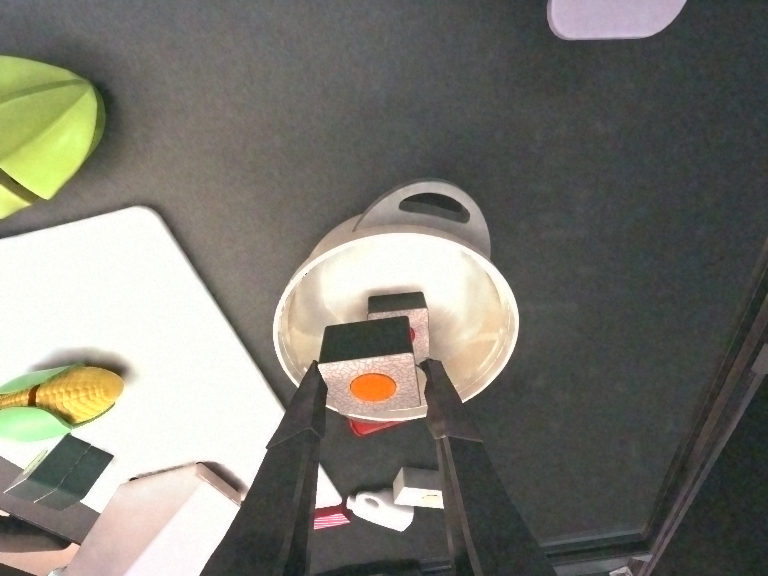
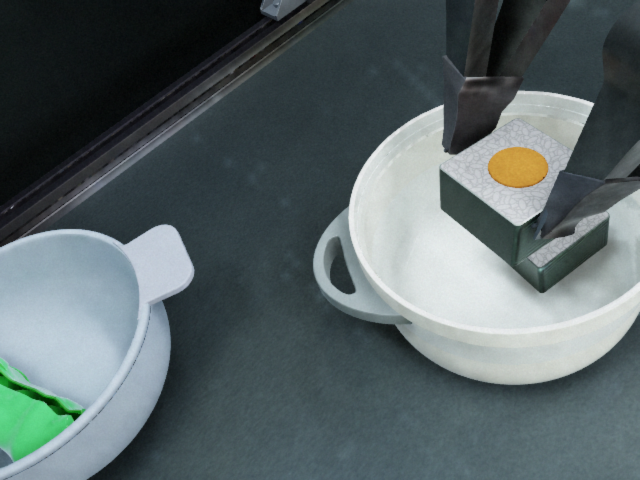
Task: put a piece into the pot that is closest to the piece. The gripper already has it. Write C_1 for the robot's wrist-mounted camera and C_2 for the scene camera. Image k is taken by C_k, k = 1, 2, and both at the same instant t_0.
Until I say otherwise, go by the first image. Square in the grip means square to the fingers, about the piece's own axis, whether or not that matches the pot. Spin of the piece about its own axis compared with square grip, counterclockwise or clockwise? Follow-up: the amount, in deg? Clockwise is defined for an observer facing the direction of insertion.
8 deg counterclockwise
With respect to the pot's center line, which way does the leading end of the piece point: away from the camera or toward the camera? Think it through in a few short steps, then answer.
Leading end at (373,347)
20 mm back along its center line: (373,384)
If it were straight, that would be at (373,381)
The difference has a component of 3.4 px away from the camera
At about 1.67 px/mm, that's 3.4 / 1.67 = 2.0 mm
Its tail end leans asin(2.0 / 20) = 6° that way, so its leading end points toward the camera
Answer: toward
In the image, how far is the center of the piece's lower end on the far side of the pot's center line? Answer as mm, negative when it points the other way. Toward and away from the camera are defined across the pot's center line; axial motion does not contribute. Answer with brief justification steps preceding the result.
The first image: leading end at (373,347), pot at (396,347)
The second image: leading end at (513,211), pot at (502,194)
Let g be the gap along the axis, d the offset away from the first image's camera, and s the offset to the right in the first image
s ≈ -11.1 mm
In the first image it looks -1.0 mm out along the axis: 0.69 g + 0.73 d + 0.04 s = -1.0
In the second image it looks 3.5 mm across the axis (right is positive): 0.81 d - 0.59 s = 3.5
Solving: g = 3.2 mm, d = -3.8 mm
Answer: -3.8
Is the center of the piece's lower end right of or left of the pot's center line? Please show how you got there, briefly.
Leading end at (373,347), pot at (396,347)
Gap along the axis ≈ 3.3 mm
Pushed straight in, it lands at (373,342)
Its miss has a component of 23.3 px left
Scale that way ≈ 2.1 px/mm
Offset = 23.3 / 2.1 = 11.1 mm
Answer: left
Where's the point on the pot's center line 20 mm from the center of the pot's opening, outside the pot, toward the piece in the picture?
(400,380)
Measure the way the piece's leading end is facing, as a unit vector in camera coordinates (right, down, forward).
[-0.03, -0.61, 0.79]
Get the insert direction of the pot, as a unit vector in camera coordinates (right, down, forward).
[-0.03, -0.53, 0.85]
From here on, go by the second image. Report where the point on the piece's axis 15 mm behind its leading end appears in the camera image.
(516,181)
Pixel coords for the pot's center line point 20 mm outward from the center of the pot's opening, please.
(500,155)
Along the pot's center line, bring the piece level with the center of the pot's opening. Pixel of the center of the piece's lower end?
(513,217)
